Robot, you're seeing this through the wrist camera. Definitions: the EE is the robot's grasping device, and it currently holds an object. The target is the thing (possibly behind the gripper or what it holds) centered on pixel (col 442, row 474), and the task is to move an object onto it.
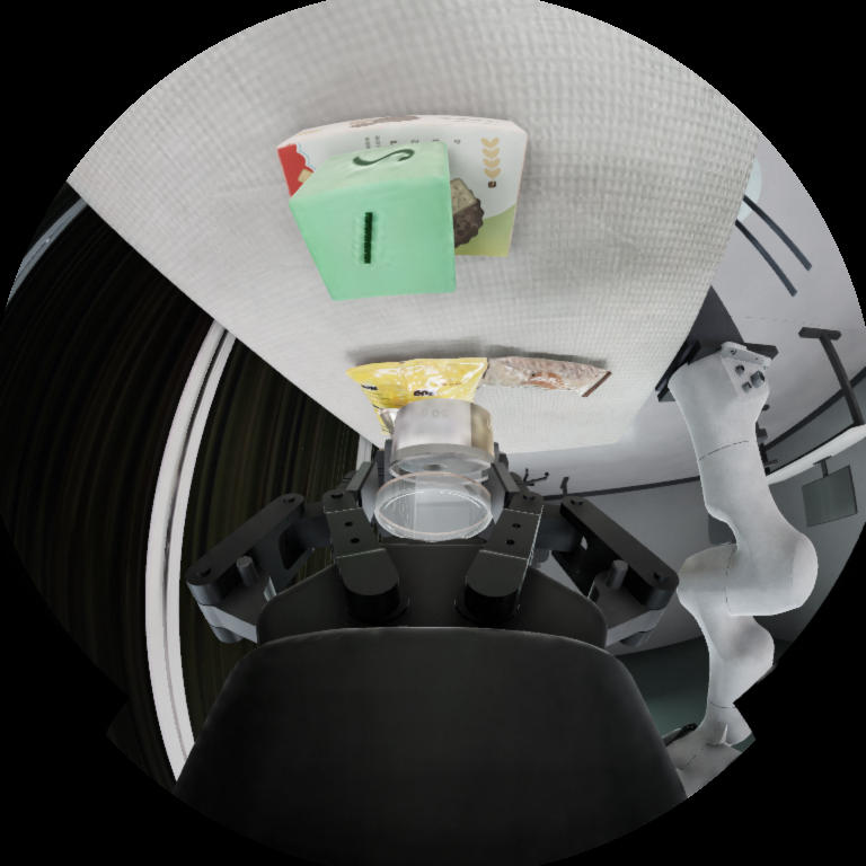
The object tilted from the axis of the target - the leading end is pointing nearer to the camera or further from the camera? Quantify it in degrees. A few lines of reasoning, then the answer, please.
If it were straight, the object would be seen about 81° from end-on
It's seen about 59° from end-on
Its rear end leans 81 - 59 = 22° nearer to the camera, so its leading end points further from the camera
So: 22° further
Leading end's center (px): (433, 507)
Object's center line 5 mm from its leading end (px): (433, 515)
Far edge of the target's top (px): (441, 486)
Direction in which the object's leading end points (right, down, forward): [0.02, -0.70, 0.71]
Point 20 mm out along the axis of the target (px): (441, 510)
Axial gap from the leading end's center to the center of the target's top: 18.3 mm
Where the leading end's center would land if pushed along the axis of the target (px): (434, 474)
